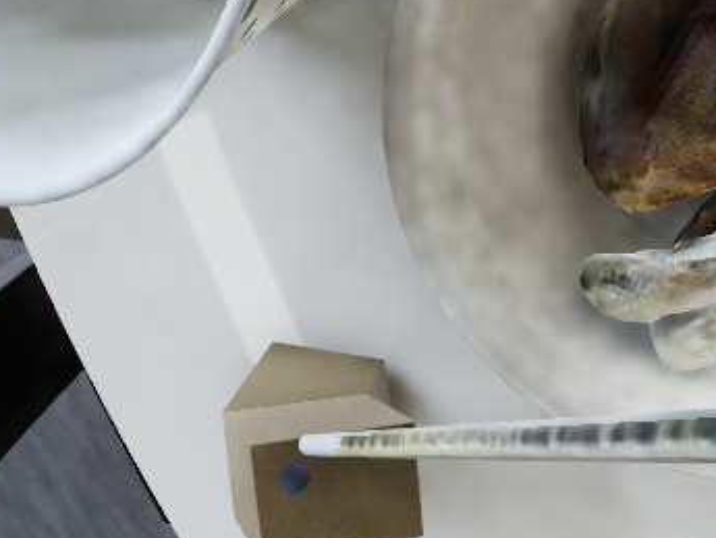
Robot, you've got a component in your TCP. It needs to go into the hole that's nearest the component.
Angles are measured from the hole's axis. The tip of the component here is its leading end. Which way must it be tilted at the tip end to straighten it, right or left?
right

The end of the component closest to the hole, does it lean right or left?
It leans left.

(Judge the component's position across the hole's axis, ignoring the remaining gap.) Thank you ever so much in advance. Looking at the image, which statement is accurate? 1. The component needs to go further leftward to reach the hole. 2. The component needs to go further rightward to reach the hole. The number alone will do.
1

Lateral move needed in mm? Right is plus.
-3.2 mm

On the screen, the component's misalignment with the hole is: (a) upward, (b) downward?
(a) upward

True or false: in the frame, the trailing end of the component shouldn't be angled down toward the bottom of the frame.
False

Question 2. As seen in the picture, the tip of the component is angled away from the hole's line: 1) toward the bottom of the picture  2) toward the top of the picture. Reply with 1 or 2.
1

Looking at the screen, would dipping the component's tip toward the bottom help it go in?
No
